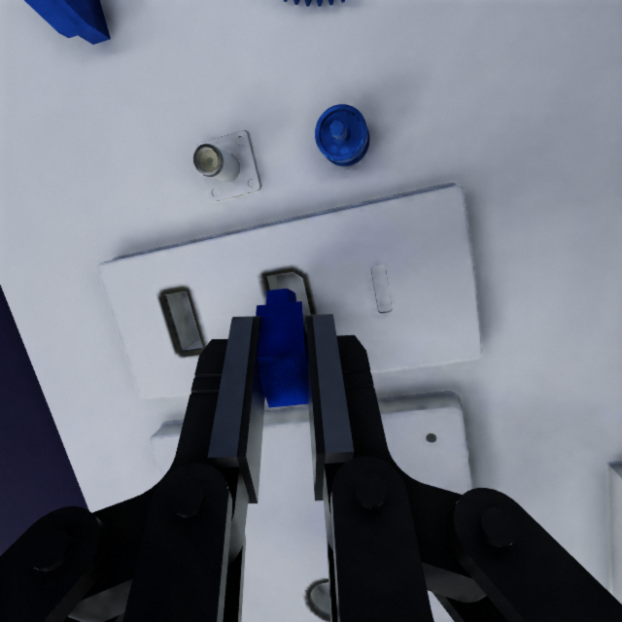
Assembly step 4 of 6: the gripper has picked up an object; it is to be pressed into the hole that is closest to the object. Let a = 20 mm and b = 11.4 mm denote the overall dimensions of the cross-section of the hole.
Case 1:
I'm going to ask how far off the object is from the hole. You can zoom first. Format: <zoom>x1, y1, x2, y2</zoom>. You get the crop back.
<zoom>170, 210, 370, 410</zoom>
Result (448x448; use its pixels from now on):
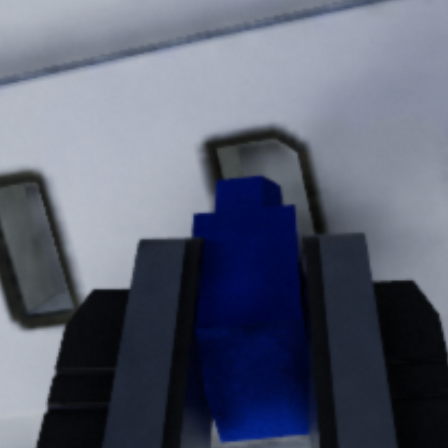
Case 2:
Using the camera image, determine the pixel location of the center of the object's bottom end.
(256, 224)
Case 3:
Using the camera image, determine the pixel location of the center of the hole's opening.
(268, 212)
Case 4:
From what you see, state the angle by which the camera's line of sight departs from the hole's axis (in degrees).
18.9
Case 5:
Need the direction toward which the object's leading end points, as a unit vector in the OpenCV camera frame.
[-0.06, -0.68, 0.73]
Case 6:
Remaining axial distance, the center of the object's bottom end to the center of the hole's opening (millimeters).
7 mm
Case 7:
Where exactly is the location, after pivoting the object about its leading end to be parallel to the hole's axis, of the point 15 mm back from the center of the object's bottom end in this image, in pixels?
(226, 257)
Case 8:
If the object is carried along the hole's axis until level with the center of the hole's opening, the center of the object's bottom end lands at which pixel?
(268, 212)
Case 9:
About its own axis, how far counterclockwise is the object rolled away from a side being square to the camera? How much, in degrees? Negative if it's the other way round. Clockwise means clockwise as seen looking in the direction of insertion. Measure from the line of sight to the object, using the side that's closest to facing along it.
7.6
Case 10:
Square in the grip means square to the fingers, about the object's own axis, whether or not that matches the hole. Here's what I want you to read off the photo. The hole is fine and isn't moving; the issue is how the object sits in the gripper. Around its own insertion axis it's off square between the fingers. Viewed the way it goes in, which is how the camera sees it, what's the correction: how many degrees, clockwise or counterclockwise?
5.8 degrees clockwise
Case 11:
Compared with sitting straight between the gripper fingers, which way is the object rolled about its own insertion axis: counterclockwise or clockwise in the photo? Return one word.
counterclockwise
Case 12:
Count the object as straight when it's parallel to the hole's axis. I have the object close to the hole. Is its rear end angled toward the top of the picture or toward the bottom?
Bottom
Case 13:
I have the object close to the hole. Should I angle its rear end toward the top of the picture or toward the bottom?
Top
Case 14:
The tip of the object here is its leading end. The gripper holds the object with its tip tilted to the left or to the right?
The tip is tilted to the left.
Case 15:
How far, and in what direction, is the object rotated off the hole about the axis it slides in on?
8.2 degrees clockwise
